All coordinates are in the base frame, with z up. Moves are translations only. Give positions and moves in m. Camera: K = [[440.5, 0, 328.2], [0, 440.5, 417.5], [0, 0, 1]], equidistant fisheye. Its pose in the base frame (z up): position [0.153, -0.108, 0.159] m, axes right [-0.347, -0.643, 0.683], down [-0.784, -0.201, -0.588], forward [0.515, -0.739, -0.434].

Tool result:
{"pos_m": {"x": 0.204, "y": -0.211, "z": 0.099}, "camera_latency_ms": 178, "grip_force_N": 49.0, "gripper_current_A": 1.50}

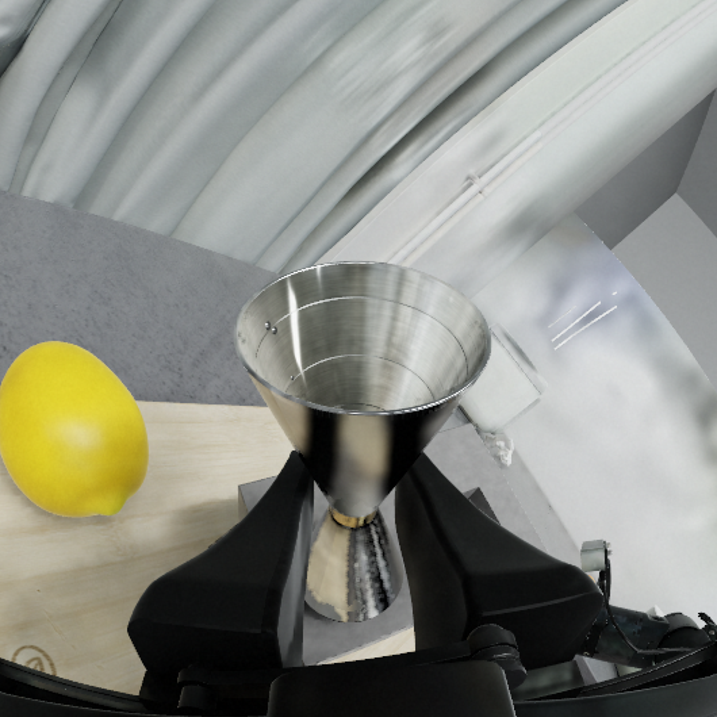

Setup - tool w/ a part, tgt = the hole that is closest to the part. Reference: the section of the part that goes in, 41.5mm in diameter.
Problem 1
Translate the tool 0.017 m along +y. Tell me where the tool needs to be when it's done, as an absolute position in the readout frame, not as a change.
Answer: {"x": 0.204, "y": -0.194, "z": 0.099}
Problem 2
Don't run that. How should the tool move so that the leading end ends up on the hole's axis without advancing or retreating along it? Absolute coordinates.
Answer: {"x": 0.206, "y": -0.212, "z": 0.100}
